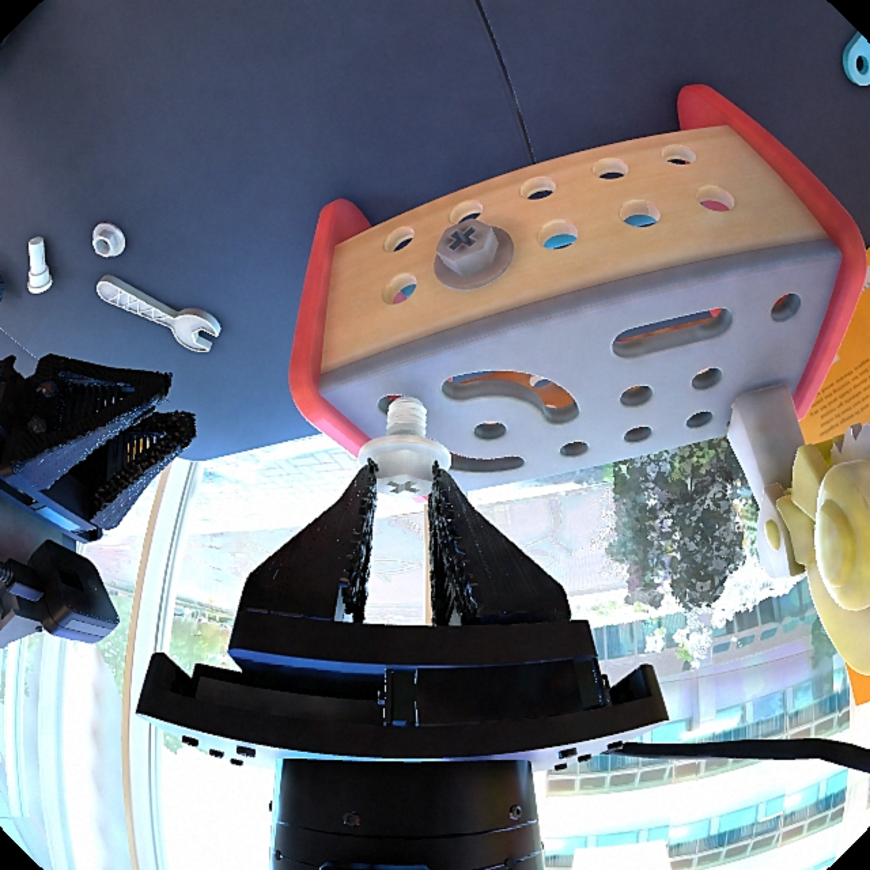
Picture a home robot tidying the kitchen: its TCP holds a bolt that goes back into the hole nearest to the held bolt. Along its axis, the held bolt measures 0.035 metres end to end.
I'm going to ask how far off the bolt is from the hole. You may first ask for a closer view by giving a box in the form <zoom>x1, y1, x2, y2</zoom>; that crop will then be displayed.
<zoom>270, 290, 470, 490</zoom>
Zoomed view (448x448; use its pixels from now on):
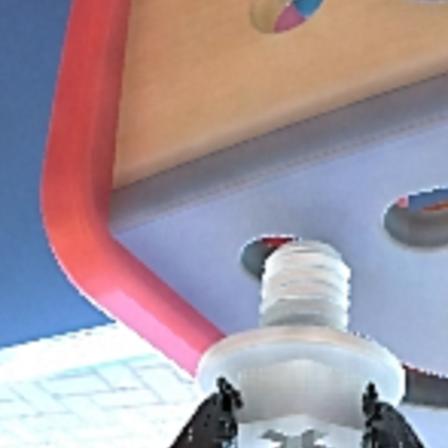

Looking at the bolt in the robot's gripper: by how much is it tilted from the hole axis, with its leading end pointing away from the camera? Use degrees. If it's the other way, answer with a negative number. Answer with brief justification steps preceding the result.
Leading end at (304, 260)
30 mm back along its center line: (297, 414)
If it were straight, that would be at (296, 413)
The difference has a component of 0.9 px farther from the camera
At about 2.65 px/mm, that's 0.9 / 2.65 = 0.3 mm
Its rear end leans asin(0.3 / 30) = 1° that way, so its leading end points closer to the camera
Answer: -1

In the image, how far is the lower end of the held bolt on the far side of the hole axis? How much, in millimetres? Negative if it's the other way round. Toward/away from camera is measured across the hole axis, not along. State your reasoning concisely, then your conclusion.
Leading end at (304, 260), hole at (281, 261)
Gap along the axis ≈ 6.8 mm
Pushed straight in, it lands at (306, 230)
Its miss has a component of 32.9 px closer to the camera
Scale that way ≈ 3.14 px/mm
Offset = 32.9 / 3.14 = 10.5 mm
Answer: -10.5

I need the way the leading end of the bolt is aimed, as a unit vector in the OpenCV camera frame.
[0.01, -0.86, 0.51]

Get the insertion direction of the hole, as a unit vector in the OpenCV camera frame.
[0.01, -0.86, 0.52]
